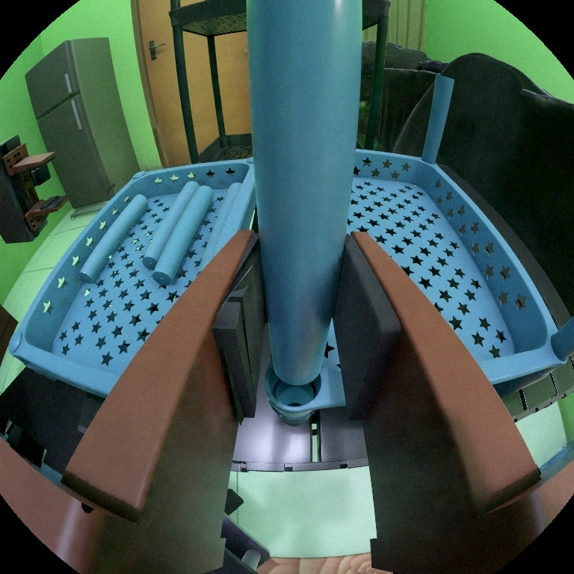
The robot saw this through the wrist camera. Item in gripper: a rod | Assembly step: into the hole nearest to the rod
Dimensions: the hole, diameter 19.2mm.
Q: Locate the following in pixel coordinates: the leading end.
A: [297, 366]
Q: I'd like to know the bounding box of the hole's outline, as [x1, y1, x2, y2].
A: [268, 357, 321, 406]
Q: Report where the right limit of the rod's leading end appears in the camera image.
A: [320, 366]
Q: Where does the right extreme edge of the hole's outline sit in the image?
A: [321, 381]
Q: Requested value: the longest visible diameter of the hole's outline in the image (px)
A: 52 px
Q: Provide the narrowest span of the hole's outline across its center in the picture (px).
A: 48 px
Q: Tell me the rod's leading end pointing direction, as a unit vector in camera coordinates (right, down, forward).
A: [0.01, 0.78, 0.62]
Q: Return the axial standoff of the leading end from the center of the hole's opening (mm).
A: 2.7 mm
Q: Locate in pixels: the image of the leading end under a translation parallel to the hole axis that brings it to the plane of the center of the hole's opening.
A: [297, 368]
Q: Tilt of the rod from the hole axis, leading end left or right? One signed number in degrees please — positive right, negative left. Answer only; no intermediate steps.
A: -0.6
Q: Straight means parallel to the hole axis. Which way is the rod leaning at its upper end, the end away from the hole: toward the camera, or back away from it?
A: Back away from it
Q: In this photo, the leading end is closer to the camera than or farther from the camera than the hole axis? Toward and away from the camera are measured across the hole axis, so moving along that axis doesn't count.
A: Farther
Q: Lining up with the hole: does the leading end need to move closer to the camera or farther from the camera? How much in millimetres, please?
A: Closer, 5.1 mm
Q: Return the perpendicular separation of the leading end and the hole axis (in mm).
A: 5.1 mm
